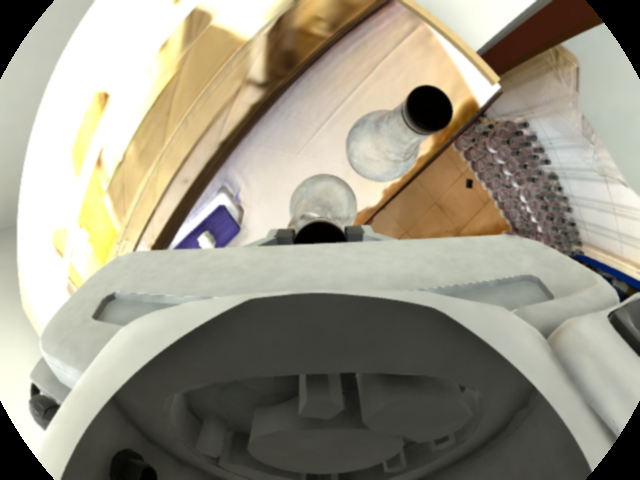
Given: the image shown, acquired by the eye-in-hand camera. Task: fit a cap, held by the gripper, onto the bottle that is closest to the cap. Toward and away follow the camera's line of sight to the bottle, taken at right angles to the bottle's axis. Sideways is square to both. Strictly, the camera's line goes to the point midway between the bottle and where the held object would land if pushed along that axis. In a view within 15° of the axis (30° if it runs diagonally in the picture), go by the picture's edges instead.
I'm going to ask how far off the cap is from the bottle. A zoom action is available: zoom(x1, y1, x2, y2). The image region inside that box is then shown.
zoom(250, 190, 370, 310)
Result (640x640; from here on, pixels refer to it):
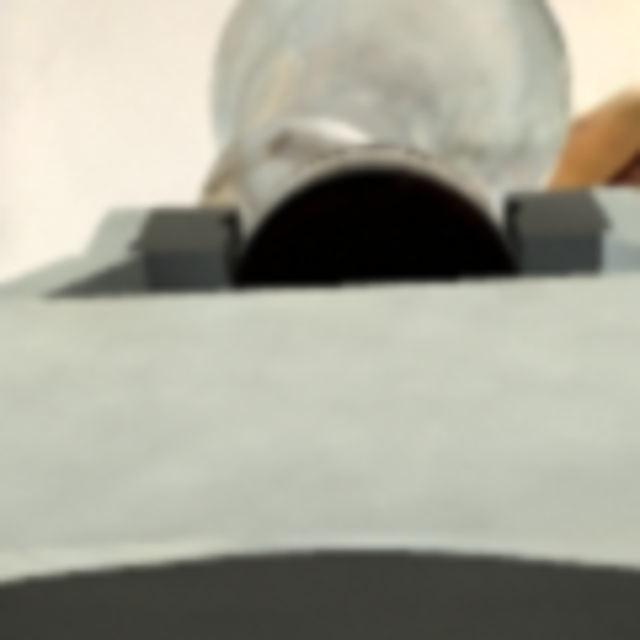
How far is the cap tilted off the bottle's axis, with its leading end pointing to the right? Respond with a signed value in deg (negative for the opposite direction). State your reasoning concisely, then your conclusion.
Leading end at (375, 276)
10 mm back along its center line: (376, 300)
If it were straight, that would be at (367, 300)
The difference has a component of 8.1 px to the right
At about 9.66 px/mm, that's 8.1 / 9.66 = 0.8 mm
Its back end leans asin(0.8 / 10) = 5° that way, so its leading end points to the left
=> -5
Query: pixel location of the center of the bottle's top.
(290, 249)
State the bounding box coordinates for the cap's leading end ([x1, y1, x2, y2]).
[240, 142, 510, 403]
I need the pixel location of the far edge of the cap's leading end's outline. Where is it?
(318, 391)
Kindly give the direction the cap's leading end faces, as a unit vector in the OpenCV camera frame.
[-0.01, -0.24, 0.97]
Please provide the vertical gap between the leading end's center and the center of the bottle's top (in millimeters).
5.3
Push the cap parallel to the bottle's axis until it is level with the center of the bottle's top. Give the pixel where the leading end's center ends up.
(379, 264)
